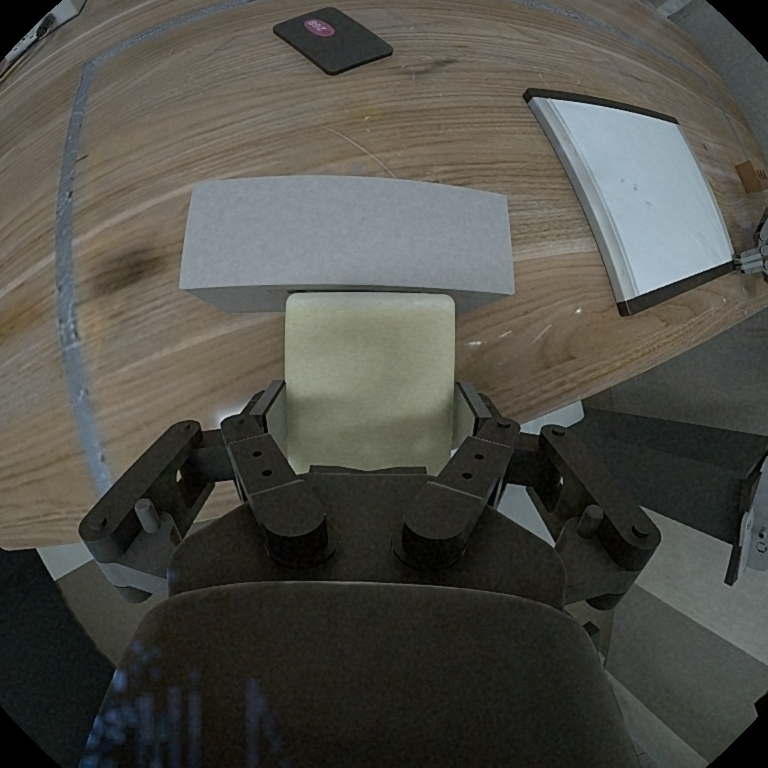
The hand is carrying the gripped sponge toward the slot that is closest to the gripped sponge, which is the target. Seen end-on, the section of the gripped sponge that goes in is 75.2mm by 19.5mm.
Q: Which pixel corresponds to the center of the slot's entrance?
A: (372, 295)
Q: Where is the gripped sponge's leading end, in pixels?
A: (373, 294)
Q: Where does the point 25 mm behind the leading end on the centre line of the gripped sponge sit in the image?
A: (372, 350)
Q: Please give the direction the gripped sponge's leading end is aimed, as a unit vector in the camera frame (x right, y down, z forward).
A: [0.01, -1.00, -0.06]
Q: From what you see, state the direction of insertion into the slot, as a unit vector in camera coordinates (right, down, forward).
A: [0.00, -1.00, -0.04]
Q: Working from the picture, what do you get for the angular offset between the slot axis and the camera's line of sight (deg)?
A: 77.8°
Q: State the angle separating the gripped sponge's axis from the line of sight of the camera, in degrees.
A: 78.7°
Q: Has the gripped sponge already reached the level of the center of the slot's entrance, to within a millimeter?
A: yes
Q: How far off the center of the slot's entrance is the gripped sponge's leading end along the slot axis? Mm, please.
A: 1.0 mm
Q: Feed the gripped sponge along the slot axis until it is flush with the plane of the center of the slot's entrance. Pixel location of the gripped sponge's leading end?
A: (373, 292)
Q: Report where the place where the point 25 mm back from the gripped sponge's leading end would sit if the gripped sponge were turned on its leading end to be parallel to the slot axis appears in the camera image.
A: (373, 350)
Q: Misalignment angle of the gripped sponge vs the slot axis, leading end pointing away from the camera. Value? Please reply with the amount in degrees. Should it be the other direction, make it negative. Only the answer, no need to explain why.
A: -1.2
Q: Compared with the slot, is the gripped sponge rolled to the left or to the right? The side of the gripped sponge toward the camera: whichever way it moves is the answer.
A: left
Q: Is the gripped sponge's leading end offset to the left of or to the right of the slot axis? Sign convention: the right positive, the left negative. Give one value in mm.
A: 0.7
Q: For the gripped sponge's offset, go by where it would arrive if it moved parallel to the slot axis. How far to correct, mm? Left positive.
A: 0.7 mm
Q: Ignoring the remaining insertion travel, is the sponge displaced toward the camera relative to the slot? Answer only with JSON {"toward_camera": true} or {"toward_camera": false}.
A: {"toward_camera": true}
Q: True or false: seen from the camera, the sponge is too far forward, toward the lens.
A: True
